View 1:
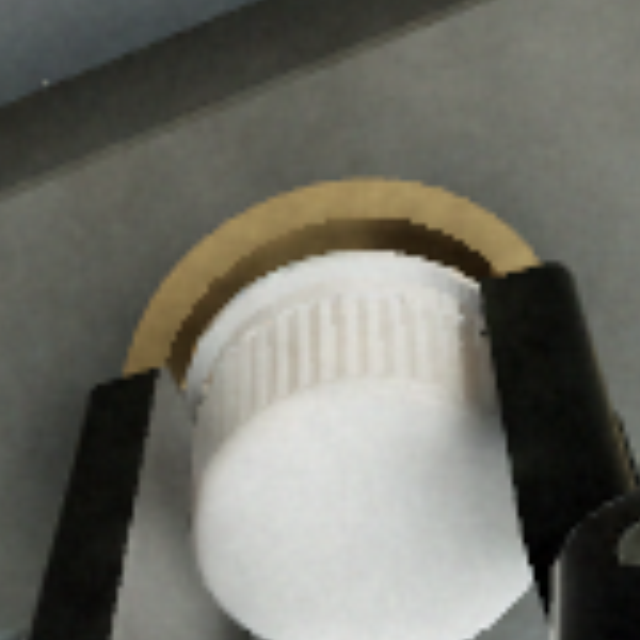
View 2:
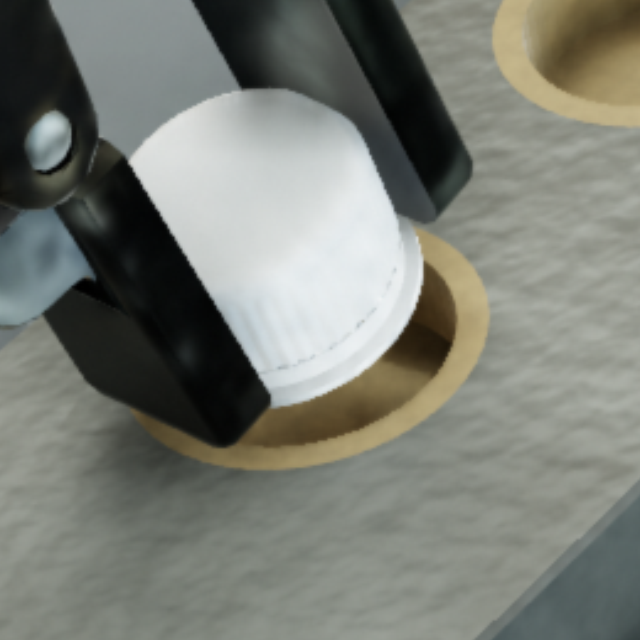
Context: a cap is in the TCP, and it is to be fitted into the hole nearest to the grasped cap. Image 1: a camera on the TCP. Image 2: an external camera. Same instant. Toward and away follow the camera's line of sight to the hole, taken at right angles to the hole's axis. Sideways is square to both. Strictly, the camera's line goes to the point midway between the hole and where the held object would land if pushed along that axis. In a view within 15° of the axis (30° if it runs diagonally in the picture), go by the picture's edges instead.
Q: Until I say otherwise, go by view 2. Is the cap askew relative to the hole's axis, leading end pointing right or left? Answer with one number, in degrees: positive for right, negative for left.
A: 7
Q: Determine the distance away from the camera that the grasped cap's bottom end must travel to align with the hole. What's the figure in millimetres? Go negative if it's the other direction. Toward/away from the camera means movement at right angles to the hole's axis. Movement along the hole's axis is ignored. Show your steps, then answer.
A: View 2: leading end at (285, 296), hole at (303, 338)
View 1: leading end at (360, 402), hole at (349, 390)
Let g be the gap along the axis, d the offset away from view 2's camera, and s the offset to the right in view 2
s ≈ -0.6 mm
In view 2 it looks 4.4 mm out along the axis: 0.76 g + 0.65 d = 4.4
In view 1 it looks 1.1 mm out along the axis: 0.52 g - 0.66 d + 0.54 s = 1.1
Solving: g = 4.6 mm, d = 1.4 mm
Final answer: -1.4
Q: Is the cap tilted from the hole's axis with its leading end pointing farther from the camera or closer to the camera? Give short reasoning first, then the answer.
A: Leading end at (285, 296)
10 mm back along its center line: (254, 230)
If it were straight, that would be at (264, 216)
The difference has a component of 9.7 px closer to the camera
At about 6.66 px/mm, that's 9.7 / 6.66 = 1.5 mm
Its rear end leans asin(1.5 / 10) = 9° that way, so its leading end points farther from the camera
Final answer: Farther
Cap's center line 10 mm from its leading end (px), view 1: (366, 482)
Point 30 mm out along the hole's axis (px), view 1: (444, 611)
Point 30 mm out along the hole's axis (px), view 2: (239, 94)
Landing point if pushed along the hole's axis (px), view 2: (295, 331)
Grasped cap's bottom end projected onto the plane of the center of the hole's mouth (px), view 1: (348, 374)
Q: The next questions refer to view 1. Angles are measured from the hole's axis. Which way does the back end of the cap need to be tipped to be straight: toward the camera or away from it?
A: The back end needs to be tipped toward the camera.
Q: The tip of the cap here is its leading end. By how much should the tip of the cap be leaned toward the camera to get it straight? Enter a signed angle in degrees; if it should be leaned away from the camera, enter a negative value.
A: -2°
